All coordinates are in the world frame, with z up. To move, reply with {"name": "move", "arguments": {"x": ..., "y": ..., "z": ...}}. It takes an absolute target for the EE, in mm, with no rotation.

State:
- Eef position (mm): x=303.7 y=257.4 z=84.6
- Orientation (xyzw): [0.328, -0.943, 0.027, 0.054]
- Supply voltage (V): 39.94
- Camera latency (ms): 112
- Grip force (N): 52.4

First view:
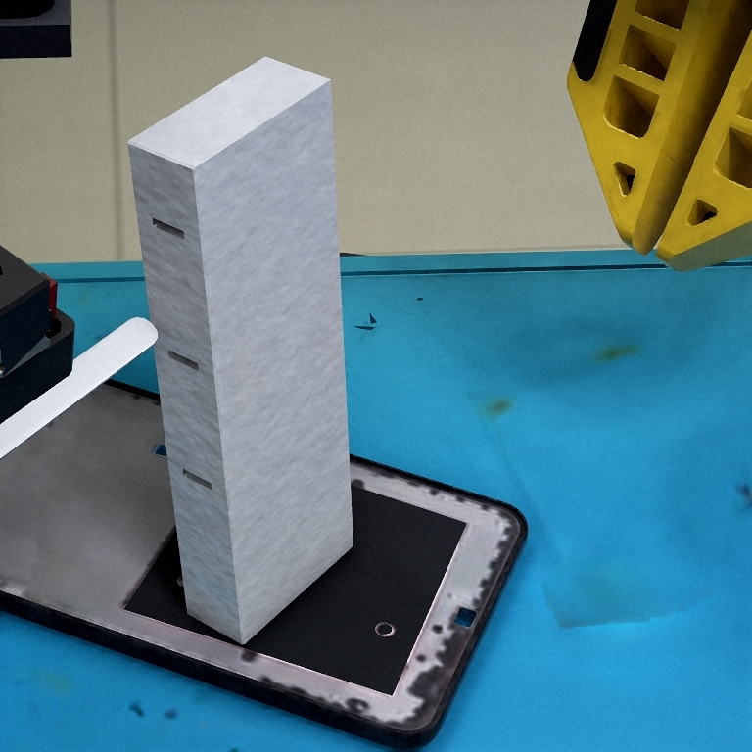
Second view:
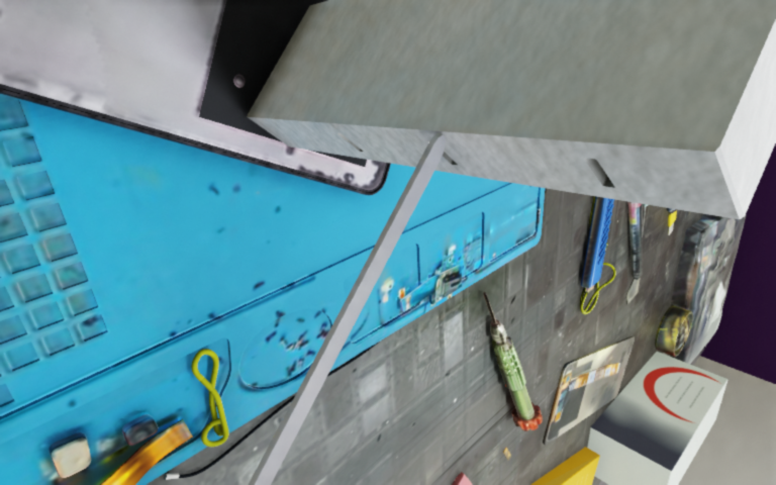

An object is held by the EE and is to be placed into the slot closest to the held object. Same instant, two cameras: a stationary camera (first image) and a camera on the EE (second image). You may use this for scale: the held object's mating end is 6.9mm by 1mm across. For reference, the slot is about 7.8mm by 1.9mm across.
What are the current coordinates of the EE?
x=303.7 y=257.4 z=84.6
